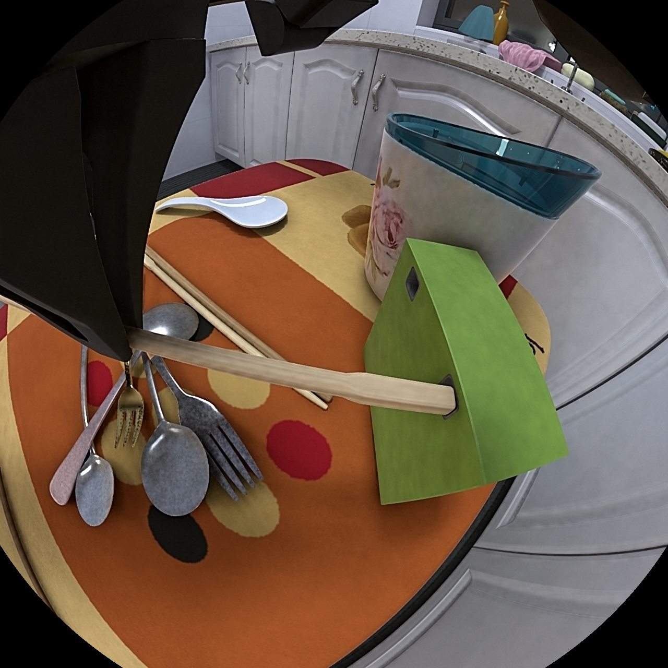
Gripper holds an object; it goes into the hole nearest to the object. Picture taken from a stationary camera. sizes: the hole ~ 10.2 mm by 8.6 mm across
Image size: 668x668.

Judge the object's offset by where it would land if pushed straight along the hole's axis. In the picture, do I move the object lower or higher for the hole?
Move it higher in the picture.

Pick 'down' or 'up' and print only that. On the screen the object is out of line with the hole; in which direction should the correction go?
up

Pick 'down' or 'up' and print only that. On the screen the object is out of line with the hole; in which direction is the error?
down

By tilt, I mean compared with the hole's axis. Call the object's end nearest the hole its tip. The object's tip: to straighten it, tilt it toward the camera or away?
Away, by 2.0°.

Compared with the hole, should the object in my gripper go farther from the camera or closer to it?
It should go farther from the camera.

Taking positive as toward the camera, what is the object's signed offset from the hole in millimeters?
+3 mm

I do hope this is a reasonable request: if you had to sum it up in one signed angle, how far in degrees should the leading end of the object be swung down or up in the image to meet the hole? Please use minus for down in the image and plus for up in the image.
+9.6°
